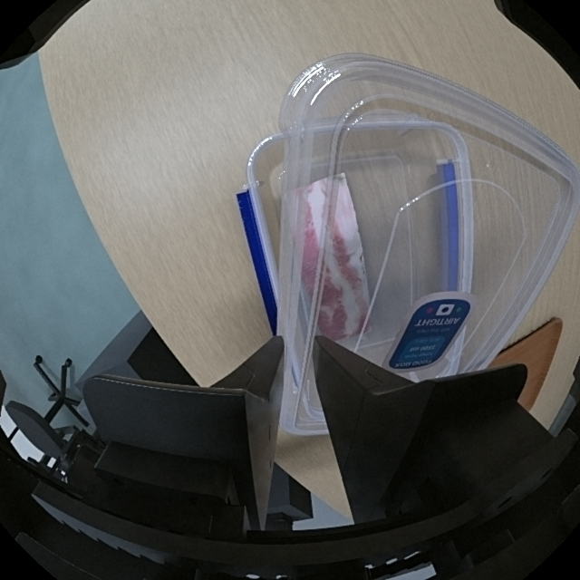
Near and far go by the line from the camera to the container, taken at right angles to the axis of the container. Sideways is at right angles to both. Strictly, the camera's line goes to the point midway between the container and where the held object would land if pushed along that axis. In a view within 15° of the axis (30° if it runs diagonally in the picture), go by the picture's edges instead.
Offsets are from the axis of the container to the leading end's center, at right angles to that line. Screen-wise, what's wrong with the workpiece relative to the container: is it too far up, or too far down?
It's too far up on the screen.

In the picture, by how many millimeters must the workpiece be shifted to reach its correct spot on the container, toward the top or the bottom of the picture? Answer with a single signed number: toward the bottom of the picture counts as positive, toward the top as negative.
+2.4 mm

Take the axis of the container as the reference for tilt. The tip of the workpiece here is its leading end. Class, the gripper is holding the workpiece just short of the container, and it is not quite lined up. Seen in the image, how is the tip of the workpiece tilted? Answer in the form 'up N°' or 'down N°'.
up 11.4°

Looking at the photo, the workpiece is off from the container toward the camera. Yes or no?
No

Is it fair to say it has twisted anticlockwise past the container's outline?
No

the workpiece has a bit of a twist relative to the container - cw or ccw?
cw

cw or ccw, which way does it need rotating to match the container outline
ccw

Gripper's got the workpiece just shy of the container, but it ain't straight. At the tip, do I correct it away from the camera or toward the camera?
Away

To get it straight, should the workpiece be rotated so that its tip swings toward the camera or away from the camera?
Away from the camera

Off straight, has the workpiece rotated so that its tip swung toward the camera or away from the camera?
Toward the camera
